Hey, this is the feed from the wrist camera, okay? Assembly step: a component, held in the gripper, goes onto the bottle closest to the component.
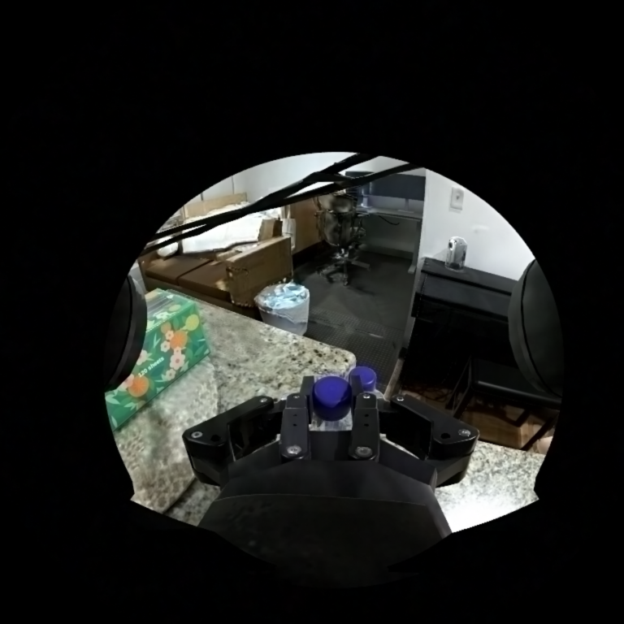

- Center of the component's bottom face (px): (331, 405)
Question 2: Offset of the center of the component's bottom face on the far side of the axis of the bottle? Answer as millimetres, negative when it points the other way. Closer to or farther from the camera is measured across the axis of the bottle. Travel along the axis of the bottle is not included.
+2.7
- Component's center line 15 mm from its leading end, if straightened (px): (331, 393)
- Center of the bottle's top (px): (332, 429)
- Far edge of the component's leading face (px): (332, 391)
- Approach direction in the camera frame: [0.03, 0.85, 0.52]
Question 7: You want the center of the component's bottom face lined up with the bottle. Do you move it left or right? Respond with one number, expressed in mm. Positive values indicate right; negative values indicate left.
+2.2
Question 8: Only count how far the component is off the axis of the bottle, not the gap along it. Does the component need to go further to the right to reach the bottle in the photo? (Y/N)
Y
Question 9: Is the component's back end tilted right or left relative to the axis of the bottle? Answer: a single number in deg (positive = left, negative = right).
0
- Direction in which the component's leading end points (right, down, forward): [0.02, 0.86, 0.52]
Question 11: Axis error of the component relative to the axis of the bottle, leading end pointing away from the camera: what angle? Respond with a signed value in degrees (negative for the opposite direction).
0
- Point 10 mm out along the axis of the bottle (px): (333, 423)
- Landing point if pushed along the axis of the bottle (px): (330, 427)
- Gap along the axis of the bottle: 30.8 mm
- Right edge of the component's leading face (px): (350, 406)
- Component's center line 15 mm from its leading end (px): (331, 393)
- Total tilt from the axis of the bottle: 0 degrees
